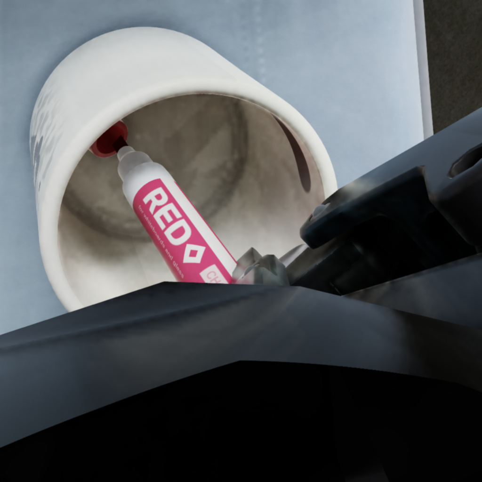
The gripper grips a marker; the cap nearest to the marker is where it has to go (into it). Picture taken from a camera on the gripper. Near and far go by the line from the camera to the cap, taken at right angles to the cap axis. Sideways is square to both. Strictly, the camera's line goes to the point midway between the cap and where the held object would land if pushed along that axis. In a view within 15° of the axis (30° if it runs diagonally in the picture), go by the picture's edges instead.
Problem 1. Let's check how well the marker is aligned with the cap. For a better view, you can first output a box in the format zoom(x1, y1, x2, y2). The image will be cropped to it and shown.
zoom(20, 20, 210, 210)
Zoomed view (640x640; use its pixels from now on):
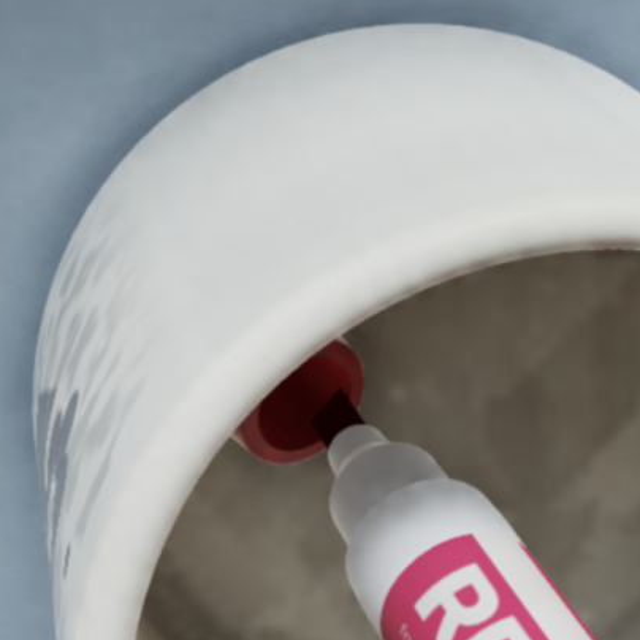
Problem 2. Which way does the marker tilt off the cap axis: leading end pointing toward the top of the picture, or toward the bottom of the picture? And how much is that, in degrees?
up, 8°
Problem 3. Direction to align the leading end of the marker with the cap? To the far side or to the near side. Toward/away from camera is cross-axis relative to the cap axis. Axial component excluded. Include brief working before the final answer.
Leading end at [334, 408], cap at [305, 404]
Gap along the axis ≈ 13.3 mm
Pushed straight in, it lands at [264, 342]
Its miss has a component of 72.2 px to the near side
Scale that way ≈ 6.51 px/mm
Offset = 72.2 / 6.51 = 11.1 mm
Answer: far side
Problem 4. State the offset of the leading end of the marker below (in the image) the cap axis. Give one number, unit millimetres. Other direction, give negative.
-1.8
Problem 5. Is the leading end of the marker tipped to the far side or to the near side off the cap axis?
far side
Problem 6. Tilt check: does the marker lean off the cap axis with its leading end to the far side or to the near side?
far side
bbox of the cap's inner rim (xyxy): [258, 356, 351, 450]
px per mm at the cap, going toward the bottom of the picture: 8.9
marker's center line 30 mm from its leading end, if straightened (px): [509, 570]
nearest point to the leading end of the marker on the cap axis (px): [373, 468]
